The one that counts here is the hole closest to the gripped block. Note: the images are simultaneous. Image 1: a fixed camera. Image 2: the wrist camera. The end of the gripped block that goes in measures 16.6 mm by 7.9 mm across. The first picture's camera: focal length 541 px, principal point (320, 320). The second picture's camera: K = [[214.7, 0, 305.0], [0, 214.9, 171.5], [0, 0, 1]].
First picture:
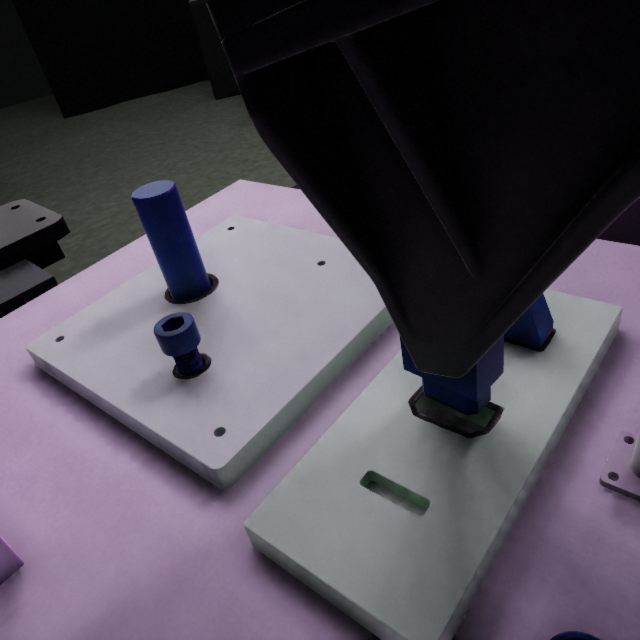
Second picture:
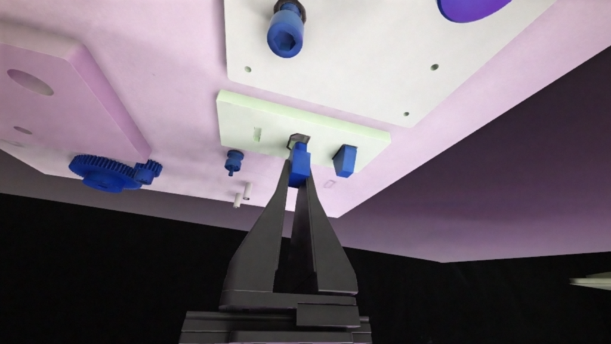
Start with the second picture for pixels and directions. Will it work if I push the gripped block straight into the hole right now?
Not yet. Turn the gripped block 5.6° anticlockwise, as seen from its rear end. Then slide it straight in.
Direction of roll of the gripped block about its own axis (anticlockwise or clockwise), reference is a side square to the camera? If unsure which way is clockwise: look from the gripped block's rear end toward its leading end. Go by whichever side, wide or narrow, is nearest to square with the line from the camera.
Clockwise
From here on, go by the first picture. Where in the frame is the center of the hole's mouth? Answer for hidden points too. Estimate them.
(452, 408)
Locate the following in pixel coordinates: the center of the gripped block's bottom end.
(453, 396)
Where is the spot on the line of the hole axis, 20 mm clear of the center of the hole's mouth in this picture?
(450, 351)
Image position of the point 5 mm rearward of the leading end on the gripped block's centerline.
(452, 381)
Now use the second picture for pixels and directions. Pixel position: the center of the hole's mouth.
(297, 143)
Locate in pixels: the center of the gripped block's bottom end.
(297, 148)
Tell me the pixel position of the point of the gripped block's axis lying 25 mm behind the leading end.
(295, 179)
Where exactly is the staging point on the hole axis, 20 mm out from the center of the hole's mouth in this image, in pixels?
(295, 167)
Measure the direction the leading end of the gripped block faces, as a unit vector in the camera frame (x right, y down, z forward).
[0.04, -0.87, 0.49]
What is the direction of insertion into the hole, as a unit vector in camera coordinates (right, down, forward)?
[0.07, -0.88, 0.47]
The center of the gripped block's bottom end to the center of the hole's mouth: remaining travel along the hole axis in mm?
4 mm
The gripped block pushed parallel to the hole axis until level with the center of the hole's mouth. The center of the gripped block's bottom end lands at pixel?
(298, 143)
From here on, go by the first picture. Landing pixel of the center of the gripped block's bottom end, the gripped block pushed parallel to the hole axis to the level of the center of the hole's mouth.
(454, 407)
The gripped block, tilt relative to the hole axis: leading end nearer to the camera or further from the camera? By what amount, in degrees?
Nearer, 1.4°
